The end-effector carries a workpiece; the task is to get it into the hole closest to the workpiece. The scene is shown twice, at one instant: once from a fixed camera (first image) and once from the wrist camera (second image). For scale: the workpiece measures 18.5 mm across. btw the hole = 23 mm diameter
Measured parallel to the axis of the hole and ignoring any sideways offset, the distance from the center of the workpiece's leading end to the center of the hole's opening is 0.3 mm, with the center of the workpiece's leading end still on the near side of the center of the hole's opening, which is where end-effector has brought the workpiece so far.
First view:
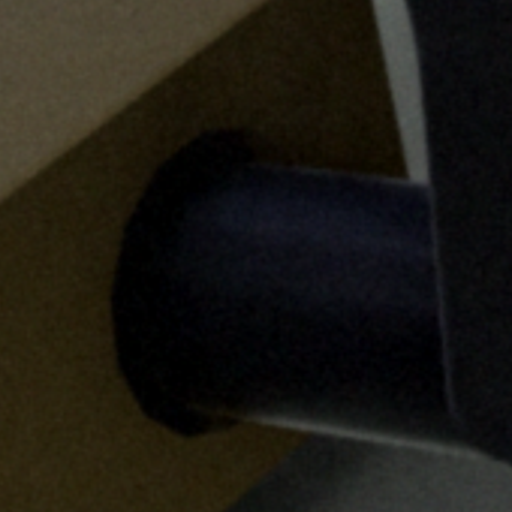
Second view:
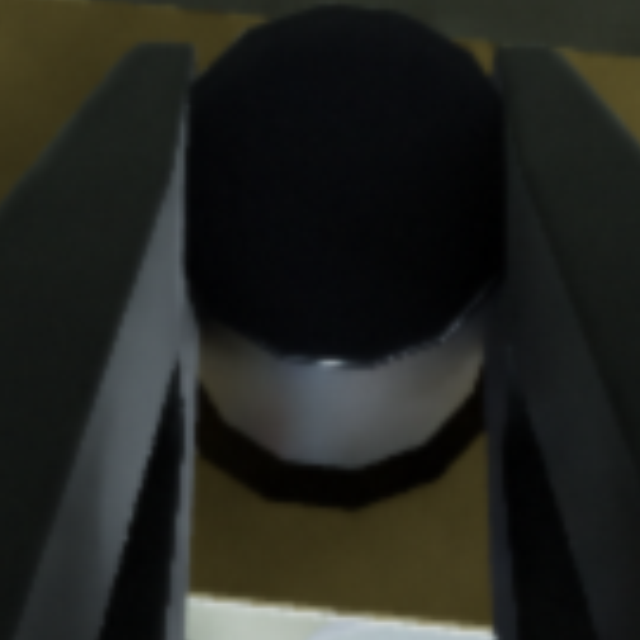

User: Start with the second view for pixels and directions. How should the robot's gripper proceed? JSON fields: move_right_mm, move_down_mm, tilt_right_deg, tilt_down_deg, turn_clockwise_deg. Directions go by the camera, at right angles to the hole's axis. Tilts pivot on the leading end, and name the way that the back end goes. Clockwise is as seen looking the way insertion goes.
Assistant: {"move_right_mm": -0.3, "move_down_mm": 0.0, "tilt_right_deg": -1, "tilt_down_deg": 0, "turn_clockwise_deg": 0}
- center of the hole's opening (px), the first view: (217, 284)
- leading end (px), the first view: (219, 287)
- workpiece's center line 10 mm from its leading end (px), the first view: (331, 303)
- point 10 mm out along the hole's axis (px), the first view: (330, 298)
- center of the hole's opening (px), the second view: (332, 309)
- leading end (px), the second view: (337, 308)
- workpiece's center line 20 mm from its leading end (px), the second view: (340, 259)
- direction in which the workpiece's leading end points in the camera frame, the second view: [-0.01, 0.33, 0.94]
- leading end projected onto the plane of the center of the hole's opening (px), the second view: (337, 309)
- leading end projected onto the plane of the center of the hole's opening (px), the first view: (215, 287)
